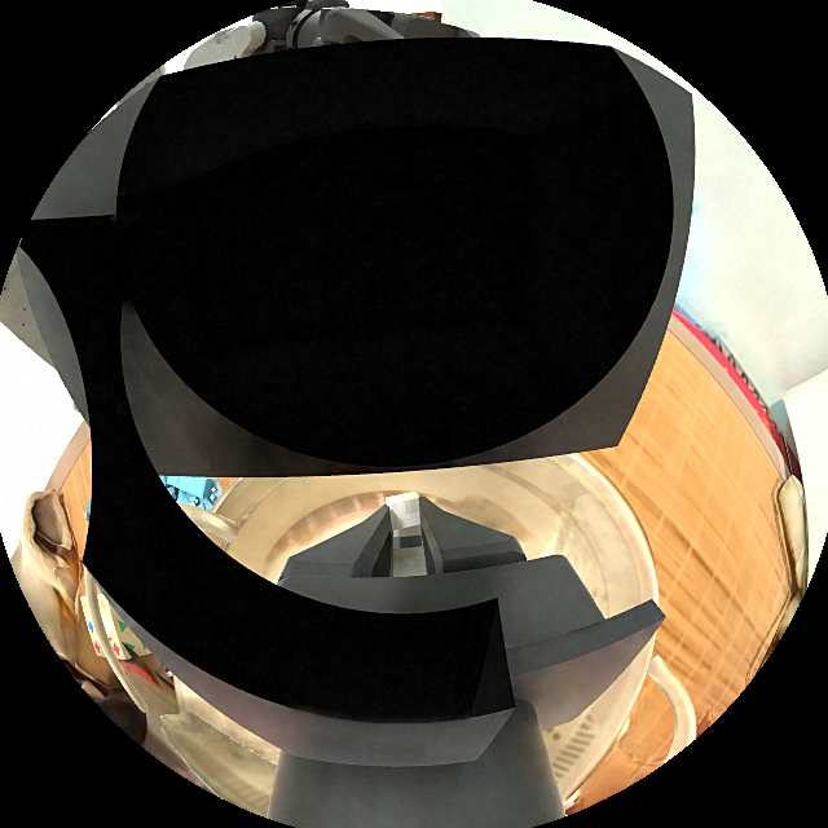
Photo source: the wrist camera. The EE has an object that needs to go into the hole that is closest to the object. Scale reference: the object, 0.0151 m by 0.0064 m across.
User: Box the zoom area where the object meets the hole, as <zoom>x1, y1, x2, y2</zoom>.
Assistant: <zoom>350, 490, 480, 620</zoom>
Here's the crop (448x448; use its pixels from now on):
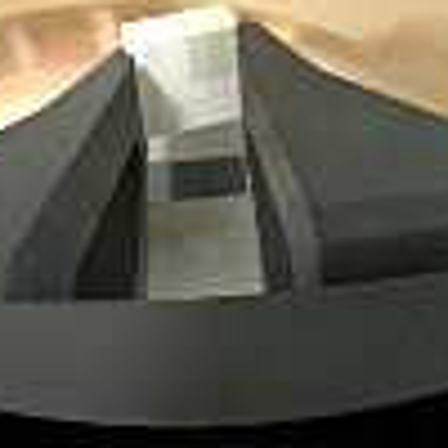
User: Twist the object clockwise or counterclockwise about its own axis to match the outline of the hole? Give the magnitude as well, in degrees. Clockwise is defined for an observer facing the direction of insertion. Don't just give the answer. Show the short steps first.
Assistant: Across its leading end, its midline runs from (137, 127) to (240, 103)
Matched to the hole, that would run from (136, 119) to (243, 110)
So it's rolled about 14° counterclockwise
Final answer: clockwise, 14°
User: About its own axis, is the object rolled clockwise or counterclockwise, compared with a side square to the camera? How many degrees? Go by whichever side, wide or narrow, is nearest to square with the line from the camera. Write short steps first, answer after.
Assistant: Across its leading end, its midline runs from (137, 127) to (240, 103)
Square to the camera, that would run from (136, 120) to (243, 110)
So it's rolled about 13° counterclockwise
Final answer: counterclockwise, 13°
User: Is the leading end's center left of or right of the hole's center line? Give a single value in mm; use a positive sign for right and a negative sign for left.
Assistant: 0.5
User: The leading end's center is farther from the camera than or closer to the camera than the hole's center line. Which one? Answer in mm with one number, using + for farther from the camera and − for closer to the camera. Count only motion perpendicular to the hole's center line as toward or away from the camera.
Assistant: -8.2
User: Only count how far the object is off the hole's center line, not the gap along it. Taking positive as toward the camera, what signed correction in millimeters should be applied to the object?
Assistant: -8.2 mm
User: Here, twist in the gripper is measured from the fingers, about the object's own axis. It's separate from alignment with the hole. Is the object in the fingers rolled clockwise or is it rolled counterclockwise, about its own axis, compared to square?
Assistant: counterclockwise
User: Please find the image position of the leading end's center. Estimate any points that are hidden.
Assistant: (189, 115)
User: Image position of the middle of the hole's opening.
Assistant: (192, 178)
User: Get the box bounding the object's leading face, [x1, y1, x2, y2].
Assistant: [132, 91, 247, 140]
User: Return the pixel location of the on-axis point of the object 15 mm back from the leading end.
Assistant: (180, 26)
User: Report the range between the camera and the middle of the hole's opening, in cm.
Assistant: 16.4 cm
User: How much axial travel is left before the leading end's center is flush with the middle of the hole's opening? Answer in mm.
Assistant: 17.5 mm
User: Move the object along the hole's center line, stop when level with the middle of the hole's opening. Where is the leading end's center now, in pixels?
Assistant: (199, 210)
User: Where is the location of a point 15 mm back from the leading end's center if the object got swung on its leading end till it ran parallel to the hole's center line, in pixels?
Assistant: (180, 23)
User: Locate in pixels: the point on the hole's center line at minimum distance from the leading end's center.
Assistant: (183, 86)
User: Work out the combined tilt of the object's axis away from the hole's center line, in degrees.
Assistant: 3°
